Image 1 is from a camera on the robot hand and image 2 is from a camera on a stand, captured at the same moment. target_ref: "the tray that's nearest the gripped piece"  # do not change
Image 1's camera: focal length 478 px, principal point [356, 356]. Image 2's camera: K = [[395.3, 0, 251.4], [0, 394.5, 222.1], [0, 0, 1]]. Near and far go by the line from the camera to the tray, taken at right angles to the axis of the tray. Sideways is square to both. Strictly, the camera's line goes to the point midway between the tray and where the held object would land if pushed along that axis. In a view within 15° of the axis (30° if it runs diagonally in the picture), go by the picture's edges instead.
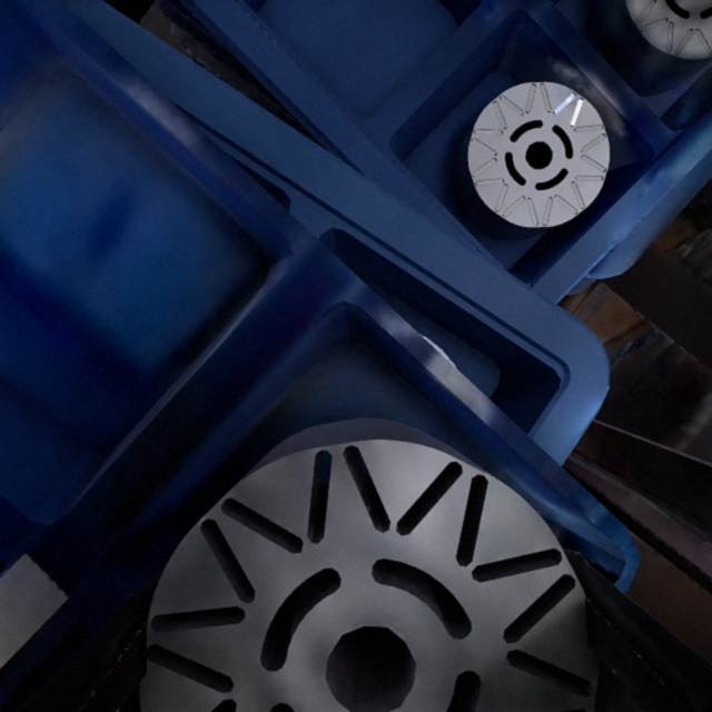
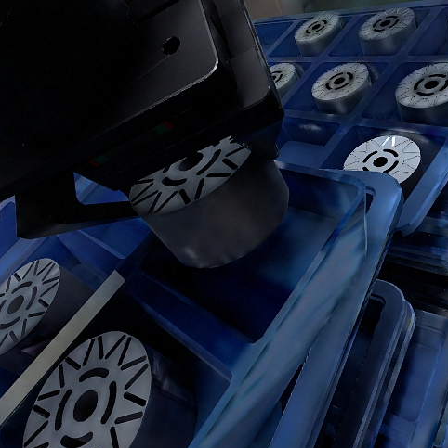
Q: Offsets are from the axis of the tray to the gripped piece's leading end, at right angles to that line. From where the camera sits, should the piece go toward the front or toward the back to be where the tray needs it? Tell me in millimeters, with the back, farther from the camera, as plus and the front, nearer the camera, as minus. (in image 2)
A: -4.3 mm
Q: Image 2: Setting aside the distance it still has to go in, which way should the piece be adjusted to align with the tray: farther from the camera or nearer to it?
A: Nearer
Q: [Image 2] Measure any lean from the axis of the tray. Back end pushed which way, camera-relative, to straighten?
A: Toward the camera.
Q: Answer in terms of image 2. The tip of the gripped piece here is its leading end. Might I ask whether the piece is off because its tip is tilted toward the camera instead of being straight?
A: Yes
